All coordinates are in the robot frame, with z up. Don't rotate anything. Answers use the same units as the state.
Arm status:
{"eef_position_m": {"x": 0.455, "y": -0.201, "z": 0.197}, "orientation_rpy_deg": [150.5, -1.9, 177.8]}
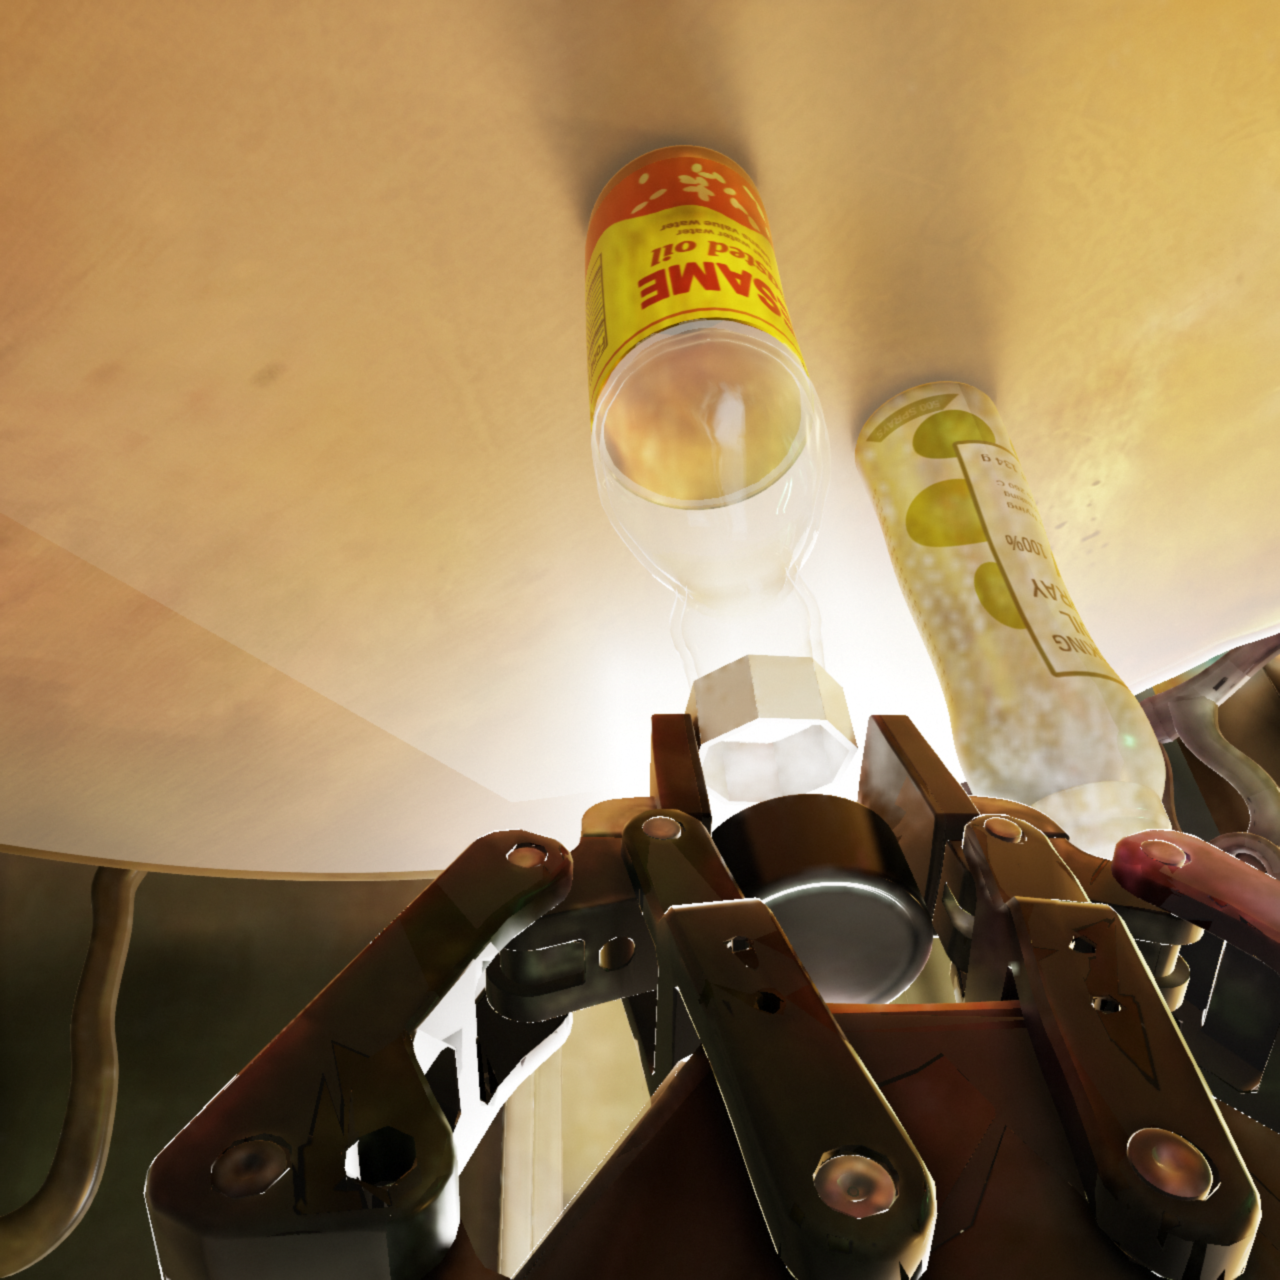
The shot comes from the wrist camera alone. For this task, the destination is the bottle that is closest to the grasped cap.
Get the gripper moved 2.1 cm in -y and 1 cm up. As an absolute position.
{"x": 0.455, "y": -0.222, "z": 0.207}
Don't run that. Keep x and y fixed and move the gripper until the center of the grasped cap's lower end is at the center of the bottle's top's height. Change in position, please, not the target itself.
{"x": 0.000, "y": 0.000, "z": -0.021}
